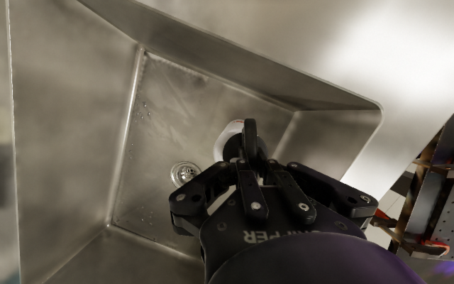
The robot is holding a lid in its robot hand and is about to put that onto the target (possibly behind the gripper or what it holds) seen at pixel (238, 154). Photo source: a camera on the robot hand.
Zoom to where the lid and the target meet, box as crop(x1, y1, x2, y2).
crop(200, 110, 300, 210)
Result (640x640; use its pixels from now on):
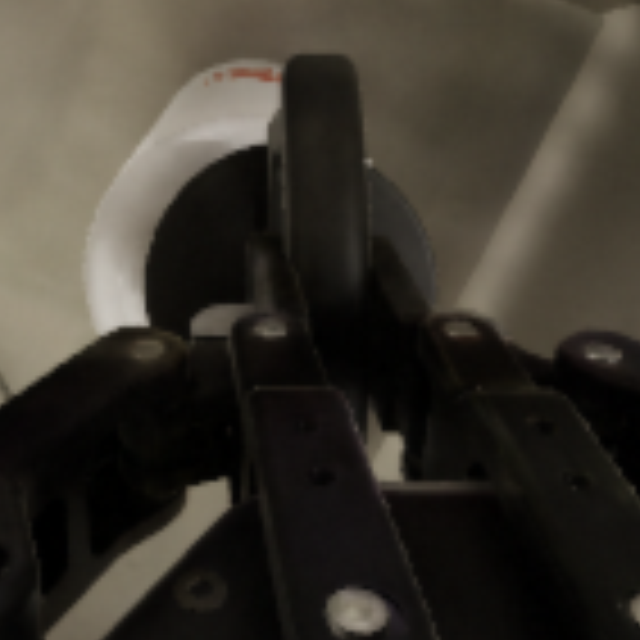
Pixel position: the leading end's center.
(278, 282)
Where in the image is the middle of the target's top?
(246, 285)
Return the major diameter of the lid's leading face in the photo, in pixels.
273 px
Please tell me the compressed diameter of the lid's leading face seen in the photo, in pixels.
269 px
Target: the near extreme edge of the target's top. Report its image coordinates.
(240, 127)
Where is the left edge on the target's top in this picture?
(89, 288)
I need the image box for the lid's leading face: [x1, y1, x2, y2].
[142, 147, 413, 418]
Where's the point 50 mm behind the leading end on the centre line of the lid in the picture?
(314, 292)
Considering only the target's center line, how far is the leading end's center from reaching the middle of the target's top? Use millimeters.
Hard to tell from this far: roughly 0 to 24 mm. A closer look would help.
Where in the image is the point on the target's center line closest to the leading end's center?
(245, 300)
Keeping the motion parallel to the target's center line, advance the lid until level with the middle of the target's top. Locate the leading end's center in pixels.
(277, 267)
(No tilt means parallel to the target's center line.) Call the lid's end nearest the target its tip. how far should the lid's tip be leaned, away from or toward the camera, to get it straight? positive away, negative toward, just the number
-17°
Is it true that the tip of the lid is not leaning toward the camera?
Yes
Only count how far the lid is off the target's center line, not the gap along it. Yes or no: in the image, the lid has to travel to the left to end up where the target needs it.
Yes
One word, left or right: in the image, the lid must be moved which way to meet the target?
left
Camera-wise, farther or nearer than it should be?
Nearer
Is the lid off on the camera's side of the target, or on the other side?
the camera's side
